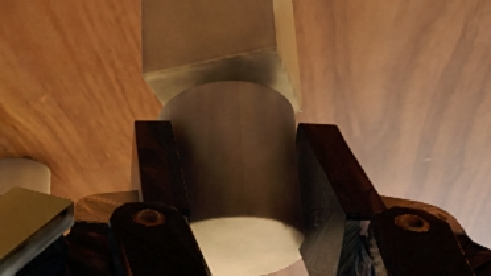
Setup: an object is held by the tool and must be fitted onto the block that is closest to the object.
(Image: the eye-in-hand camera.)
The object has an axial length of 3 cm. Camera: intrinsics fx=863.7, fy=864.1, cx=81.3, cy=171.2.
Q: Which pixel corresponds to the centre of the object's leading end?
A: [225, 119]
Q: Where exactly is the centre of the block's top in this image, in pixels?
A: [225, 95]
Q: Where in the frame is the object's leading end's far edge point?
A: [227, 154]
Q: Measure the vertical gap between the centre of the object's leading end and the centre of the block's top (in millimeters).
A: 8 mm
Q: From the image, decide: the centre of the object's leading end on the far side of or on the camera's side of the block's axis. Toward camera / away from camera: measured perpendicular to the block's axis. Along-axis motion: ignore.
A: Camera's side
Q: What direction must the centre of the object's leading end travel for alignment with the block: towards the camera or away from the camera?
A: Away
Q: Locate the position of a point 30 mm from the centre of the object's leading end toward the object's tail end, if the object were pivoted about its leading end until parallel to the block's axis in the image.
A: [233, 255]
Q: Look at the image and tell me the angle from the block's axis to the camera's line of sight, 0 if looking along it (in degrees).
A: 61 degrees
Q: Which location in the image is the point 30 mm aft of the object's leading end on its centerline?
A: [233, 249]
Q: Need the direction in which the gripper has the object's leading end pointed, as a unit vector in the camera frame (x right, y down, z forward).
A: [0.03, -0.87, 0.50]
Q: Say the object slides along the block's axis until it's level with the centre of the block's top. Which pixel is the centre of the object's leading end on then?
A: [223, 86]
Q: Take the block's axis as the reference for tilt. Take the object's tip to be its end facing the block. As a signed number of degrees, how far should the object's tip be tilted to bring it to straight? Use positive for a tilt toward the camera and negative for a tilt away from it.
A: +6°
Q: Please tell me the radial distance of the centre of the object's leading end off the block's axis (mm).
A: 4 mm
